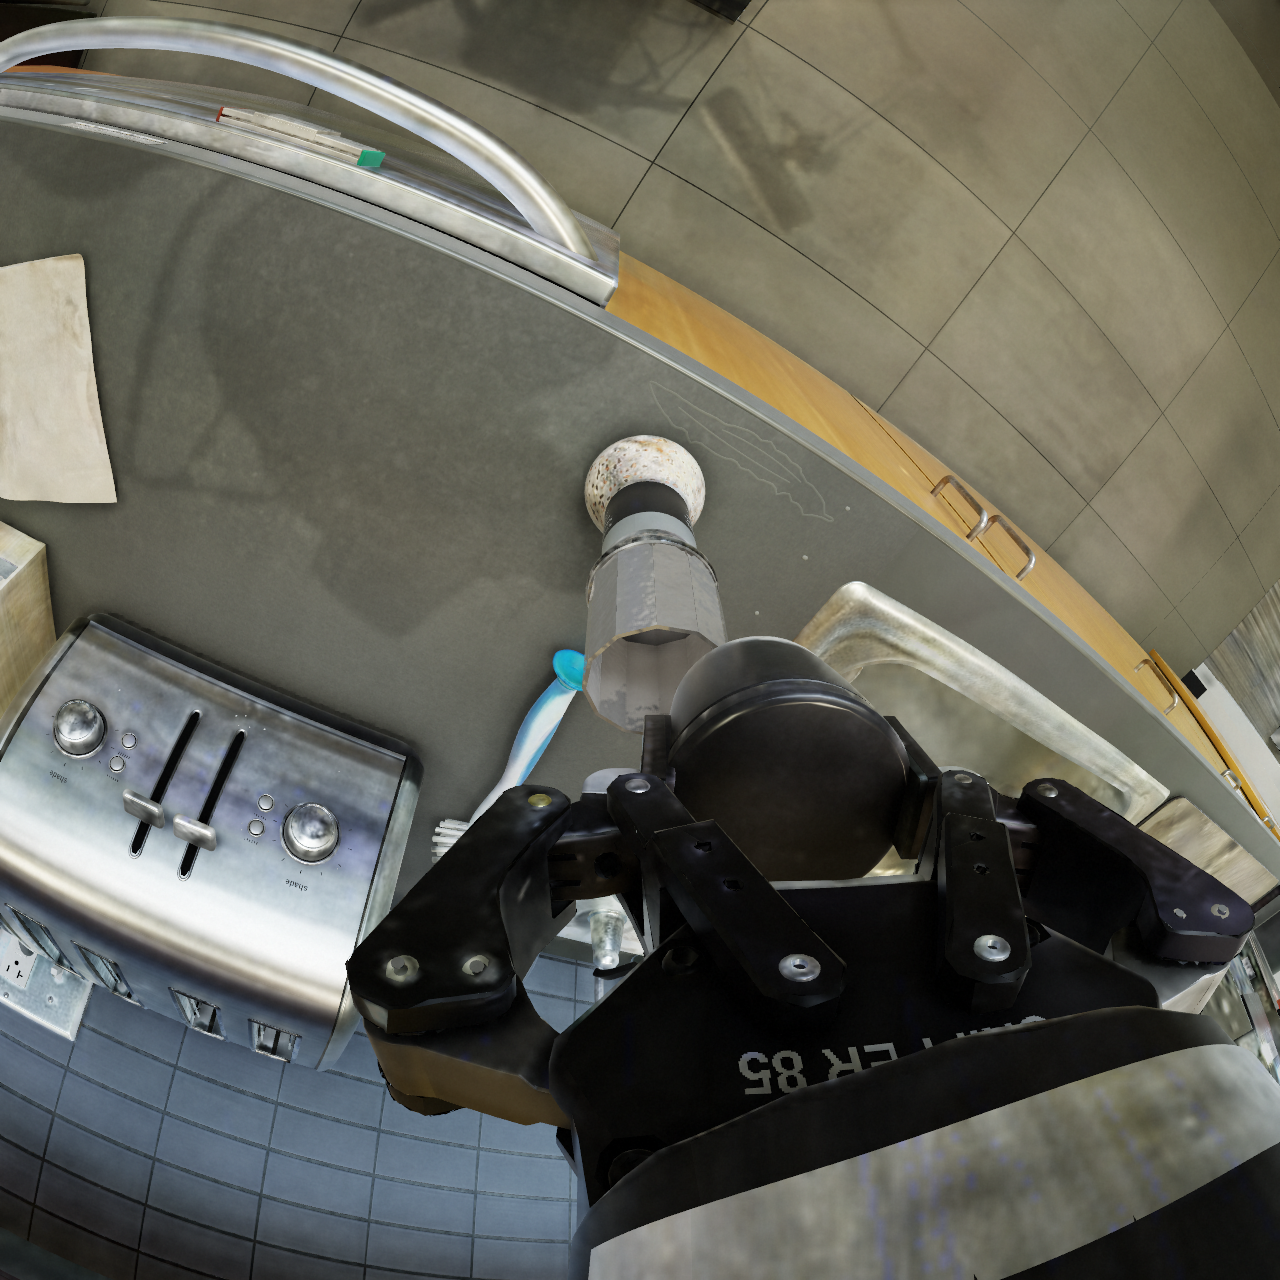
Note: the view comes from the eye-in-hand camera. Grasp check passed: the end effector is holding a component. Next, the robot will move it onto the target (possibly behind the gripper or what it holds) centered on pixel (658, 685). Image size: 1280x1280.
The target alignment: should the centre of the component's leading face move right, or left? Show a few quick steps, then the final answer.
Leading end at [756, 716], target at [658, 685]
Gap along the axis ≈ 22.2 mm
Pushed straight on, it lands at [745, 666]
Its miss has a component of 89.0 px right
Scale that way ≈ 3.14 px/mm
Offset = 89.0 / 3.14 = 28.3 mm
So: left

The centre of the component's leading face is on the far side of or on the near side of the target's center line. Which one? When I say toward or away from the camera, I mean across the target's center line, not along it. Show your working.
Leading end at [756, 716], target at [658, 685]
Gap along the axis ≈ 22.2 mm
Pushed straight on, it lands at [745, 666]
Its miss has a component of 7.6 px to the near side
Scale that way ≈ 2.3 px/mm
Offset = 7.6 / 2.3 = 3.3 mm
So: near side

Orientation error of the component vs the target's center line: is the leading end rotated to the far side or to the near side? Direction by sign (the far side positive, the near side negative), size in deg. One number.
+21
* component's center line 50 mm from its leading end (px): [785, 811]
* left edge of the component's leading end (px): [670, 728]
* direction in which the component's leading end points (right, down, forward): [0.03, -0.32, 0.95]
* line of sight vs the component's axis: 27 deg
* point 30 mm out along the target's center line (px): [662, 756]
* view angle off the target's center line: 43 deg
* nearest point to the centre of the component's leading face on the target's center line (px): [661, 736]
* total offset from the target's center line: 28.5 mm
